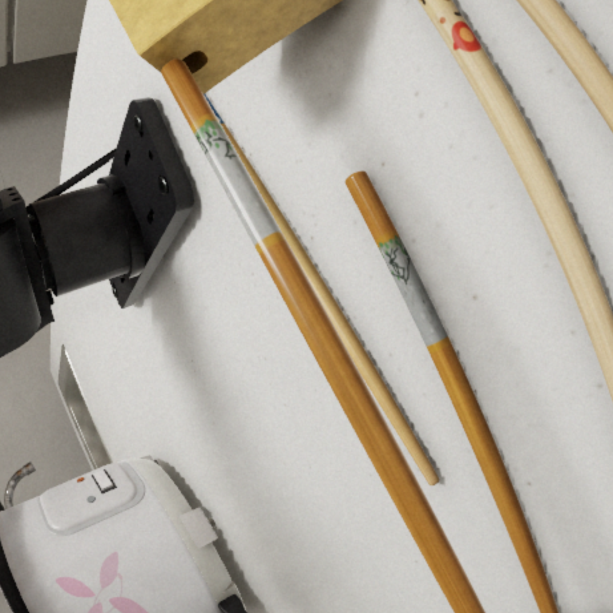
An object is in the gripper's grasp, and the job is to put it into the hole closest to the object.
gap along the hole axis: 2.2 mm
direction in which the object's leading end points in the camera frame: [-0.46, -0.86, 0.22]
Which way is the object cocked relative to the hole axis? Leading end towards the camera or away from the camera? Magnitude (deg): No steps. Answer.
towards, 1°
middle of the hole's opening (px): [193, 62]
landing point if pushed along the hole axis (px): [169, 61]
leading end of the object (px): [172, 67]
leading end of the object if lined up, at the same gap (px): [196, 68]
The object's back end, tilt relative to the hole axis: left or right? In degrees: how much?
0°
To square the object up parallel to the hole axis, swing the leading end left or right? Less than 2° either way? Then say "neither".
neither
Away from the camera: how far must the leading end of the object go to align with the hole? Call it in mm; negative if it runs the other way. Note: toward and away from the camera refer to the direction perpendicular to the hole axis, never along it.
5.5
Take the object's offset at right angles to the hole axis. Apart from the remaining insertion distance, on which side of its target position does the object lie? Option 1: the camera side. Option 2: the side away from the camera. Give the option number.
1
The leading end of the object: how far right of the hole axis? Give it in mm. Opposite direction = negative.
-5.4
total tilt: 1°
